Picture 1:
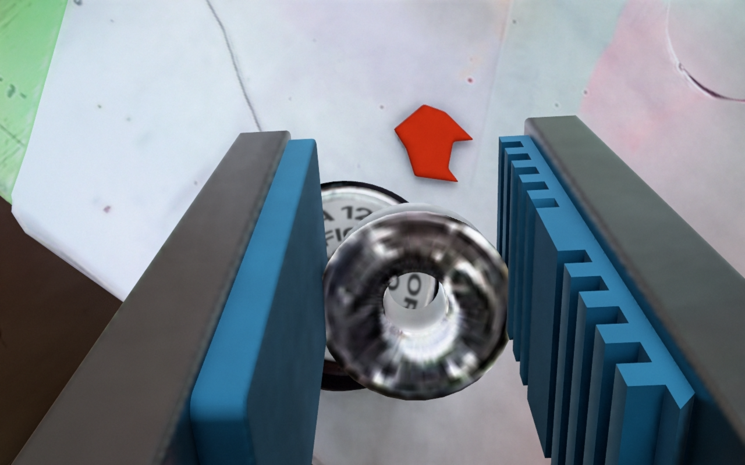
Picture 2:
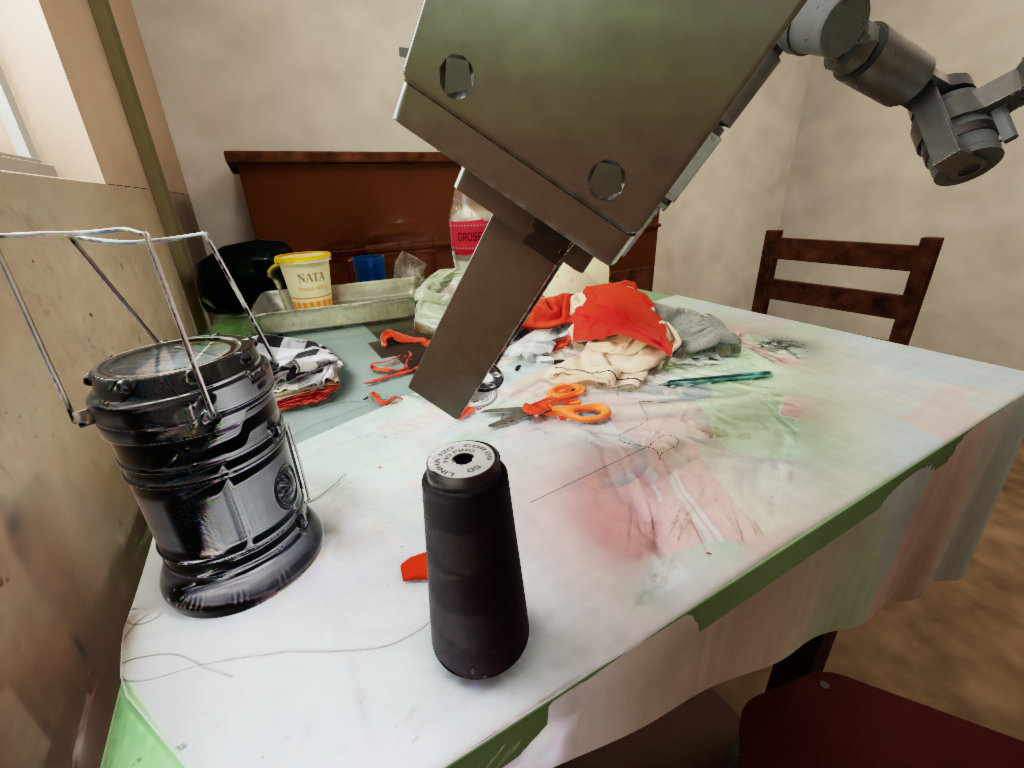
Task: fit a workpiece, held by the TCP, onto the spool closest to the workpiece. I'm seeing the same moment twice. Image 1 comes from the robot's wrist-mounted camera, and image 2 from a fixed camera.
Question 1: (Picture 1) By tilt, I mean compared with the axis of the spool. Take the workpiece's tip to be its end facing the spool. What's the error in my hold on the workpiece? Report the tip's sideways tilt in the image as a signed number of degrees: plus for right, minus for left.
5.5°

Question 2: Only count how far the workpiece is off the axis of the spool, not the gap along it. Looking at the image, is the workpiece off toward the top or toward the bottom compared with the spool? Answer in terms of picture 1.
It's off toward the bottom of the image.

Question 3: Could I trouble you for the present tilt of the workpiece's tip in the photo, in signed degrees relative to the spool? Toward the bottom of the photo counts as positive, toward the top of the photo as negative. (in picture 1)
-20.3°

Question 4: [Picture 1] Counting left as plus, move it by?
7.3 mm

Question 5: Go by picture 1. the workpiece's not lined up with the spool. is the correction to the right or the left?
to the left

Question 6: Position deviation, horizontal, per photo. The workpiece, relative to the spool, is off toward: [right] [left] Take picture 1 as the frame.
Right
